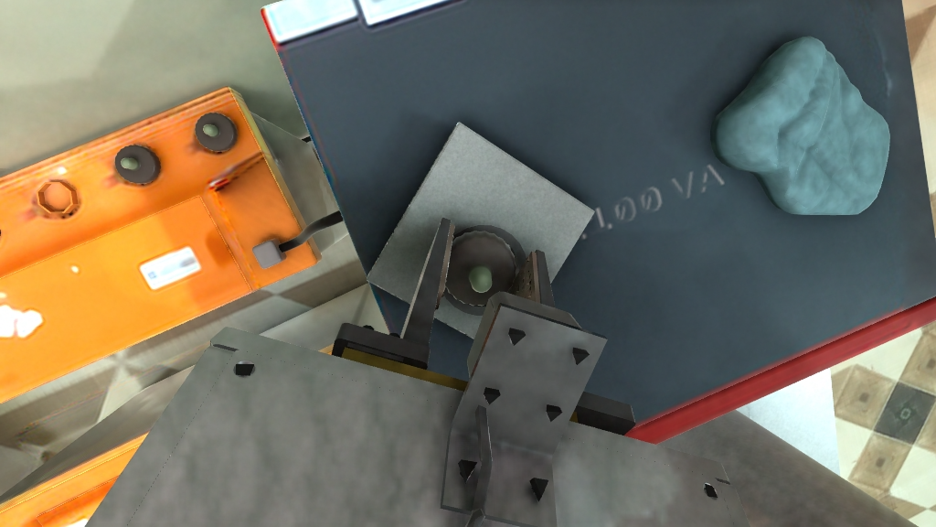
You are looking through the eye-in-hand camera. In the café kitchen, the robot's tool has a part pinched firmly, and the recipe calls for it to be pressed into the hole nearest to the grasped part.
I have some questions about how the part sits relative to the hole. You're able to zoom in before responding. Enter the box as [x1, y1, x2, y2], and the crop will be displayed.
[420, 180, 560, 320]
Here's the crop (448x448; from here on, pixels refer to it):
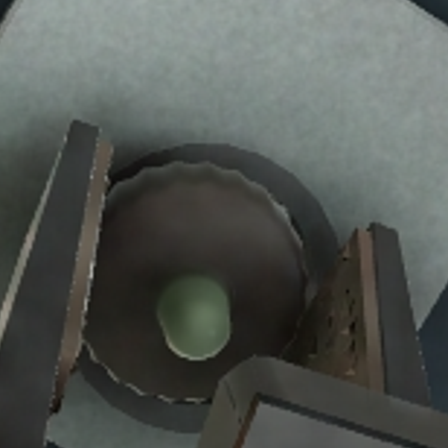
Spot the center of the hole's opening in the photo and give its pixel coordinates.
[202, 290]
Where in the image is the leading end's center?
[185, 273]
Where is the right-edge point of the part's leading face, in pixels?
[302, 274]
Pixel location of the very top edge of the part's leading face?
[187, 158]
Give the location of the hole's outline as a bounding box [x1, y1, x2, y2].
[86, 173, 316, 405]
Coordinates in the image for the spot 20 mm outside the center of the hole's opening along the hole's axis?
[227, 314]
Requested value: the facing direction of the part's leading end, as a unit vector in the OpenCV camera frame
[-0.05, -0.34, 0.94]
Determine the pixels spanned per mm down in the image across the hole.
6.4
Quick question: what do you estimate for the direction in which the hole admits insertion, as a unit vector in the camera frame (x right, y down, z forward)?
[-0.14, -0.15, 0.98]
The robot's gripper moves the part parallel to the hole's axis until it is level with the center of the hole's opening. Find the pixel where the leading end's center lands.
[180, 268]
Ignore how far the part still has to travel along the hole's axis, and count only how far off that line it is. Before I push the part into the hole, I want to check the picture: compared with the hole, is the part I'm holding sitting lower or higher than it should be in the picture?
higher
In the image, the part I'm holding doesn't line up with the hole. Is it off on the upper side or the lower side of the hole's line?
upper
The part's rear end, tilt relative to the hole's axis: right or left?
Left
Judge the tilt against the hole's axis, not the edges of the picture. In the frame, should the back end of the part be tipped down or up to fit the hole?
up
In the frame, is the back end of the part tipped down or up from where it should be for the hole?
down
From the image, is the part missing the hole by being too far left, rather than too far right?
Yes
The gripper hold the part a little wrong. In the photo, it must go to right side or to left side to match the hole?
Right side
